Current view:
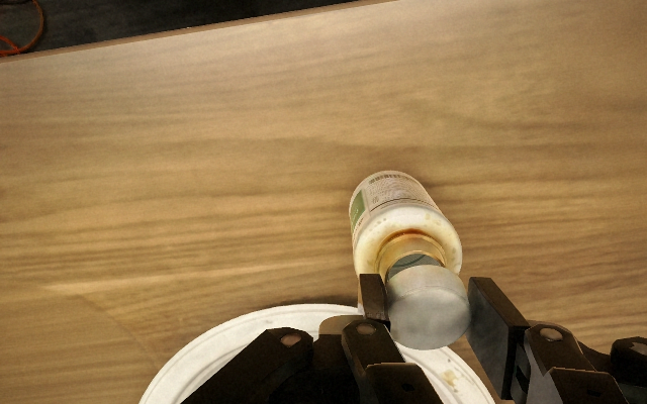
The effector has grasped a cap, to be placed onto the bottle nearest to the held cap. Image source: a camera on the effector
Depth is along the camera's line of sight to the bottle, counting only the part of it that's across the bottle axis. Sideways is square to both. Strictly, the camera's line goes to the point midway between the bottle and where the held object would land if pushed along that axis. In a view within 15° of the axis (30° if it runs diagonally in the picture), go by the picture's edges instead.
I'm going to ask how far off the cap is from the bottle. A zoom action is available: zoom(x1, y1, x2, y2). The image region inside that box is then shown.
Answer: zoom(360, 200, 490, 330)
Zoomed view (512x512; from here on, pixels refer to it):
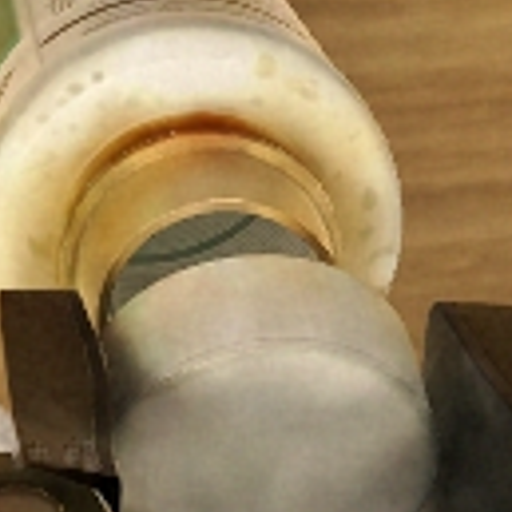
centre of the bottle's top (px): (222, 317)
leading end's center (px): (245, 381)
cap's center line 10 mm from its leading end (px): (267, 464)
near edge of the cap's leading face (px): (195, 258)
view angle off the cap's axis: 42°
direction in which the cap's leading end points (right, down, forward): [0.00, -0.50, 0.87]
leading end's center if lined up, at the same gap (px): (239, 362)
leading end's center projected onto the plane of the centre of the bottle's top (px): (228, 335)

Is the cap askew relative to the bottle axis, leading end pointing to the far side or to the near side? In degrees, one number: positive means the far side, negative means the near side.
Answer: -15

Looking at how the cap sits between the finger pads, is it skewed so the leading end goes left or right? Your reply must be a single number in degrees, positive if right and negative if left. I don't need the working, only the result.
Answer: -1

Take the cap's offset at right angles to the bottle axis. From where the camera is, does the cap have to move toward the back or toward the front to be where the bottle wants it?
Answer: front
